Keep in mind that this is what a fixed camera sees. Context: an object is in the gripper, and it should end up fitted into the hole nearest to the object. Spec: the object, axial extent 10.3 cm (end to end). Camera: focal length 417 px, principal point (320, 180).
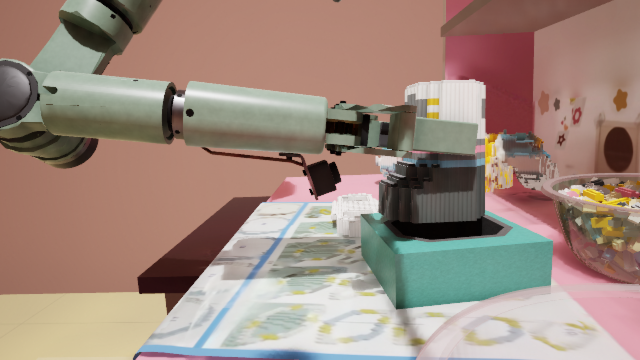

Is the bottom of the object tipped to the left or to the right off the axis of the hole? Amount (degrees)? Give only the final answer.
left, 1 deg
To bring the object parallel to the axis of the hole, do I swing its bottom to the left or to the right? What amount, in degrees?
right, 1 deg
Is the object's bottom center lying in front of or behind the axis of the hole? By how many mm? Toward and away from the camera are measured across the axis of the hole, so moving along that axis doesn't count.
Hard to tell from this view: somewhere between 0.0 mm and 13.0 mm behind. I'd look again from closer, or from another side.
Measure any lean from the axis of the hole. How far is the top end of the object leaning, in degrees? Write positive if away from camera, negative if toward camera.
+3°
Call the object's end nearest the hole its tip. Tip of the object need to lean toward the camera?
No
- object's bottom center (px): (429, 213)
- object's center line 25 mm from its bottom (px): (429, 183)
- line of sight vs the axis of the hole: 74 deg
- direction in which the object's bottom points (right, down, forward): [0.02, 0.99, 0.11]
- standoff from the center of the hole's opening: 7.4 mm
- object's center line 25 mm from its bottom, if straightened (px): (429, 183)
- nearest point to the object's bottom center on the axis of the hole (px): (445, 215)
